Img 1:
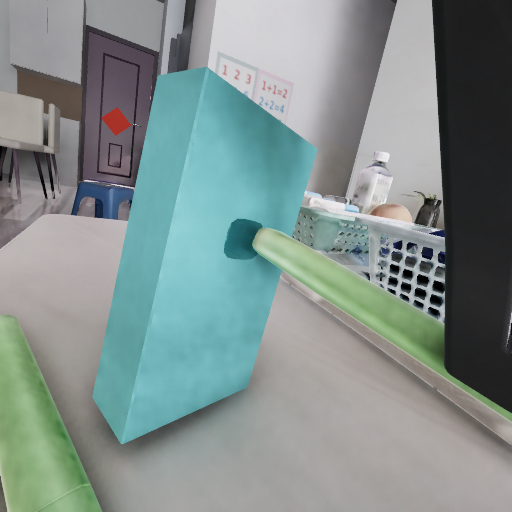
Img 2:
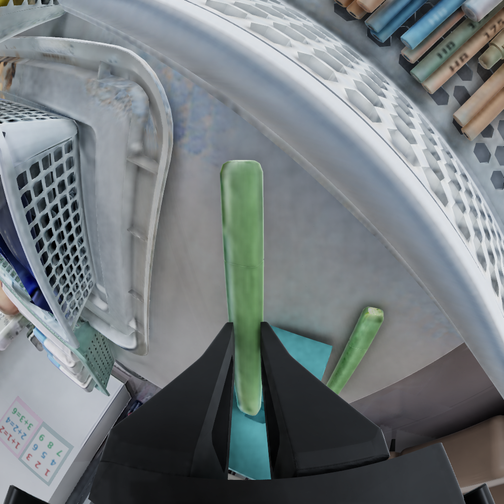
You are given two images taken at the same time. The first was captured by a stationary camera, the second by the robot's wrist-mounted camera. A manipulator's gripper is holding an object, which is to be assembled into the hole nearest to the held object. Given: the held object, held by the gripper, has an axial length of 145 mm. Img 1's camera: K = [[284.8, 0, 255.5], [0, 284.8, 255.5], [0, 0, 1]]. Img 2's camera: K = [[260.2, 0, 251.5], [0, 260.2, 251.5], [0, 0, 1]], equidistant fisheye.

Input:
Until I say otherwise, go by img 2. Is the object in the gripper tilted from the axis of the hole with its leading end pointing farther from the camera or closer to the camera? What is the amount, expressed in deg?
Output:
closer, 12°

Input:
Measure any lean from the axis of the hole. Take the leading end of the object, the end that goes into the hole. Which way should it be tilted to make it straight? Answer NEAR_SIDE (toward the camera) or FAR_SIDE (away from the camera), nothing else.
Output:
FAR_SIDE

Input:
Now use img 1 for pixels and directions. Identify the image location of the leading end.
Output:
(262, 237)

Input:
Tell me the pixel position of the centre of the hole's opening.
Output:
(245, 240)

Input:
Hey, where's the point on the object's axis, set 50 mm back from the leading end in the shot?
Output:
(392, 317)

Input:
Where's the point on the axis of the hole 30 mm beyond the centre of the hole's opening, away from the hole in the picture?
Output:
(316, 266)

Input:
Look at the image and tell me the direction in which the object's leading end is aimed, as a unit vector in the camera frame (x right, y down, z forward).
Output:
[-0.72, -0.48, 0.50]

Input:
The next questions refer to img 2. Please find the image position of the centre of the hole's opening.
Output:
(258, 411)

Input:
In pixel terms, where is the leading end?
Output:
(249, 409)

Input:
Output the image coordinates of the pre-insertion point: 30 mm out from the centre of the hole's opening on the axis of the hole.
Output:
(258, 395)

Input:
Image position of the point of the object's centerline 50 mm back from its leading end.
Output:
(247, 360)

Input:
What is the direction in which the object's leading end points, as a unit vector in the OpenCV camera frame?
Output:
[0.01, 0.91, 0.41]

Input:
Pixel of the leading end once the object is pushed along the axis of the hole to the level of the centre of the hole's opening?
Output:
(249, 411)

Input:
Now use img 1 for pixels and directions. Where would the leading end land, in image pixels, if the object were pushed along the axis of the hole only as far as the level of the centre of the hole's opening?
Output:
(255, 235)

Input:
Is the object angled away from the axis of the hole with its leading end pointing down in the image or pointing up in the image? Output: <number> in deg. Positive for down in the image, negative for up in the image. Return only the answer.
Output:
-10

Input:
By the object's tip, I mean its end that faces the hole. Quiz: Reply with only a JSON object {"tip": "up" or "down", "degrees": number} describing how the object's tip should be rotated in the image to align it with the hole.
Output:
{"tip": "down", "degrees": 10}

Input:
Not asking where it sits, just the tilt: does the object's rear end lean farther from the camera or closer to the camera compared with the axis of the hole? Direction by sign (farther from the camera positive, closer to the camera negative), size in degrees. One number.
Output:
7

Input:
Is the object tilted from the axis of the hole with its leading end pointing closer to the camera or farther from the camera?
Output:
closer
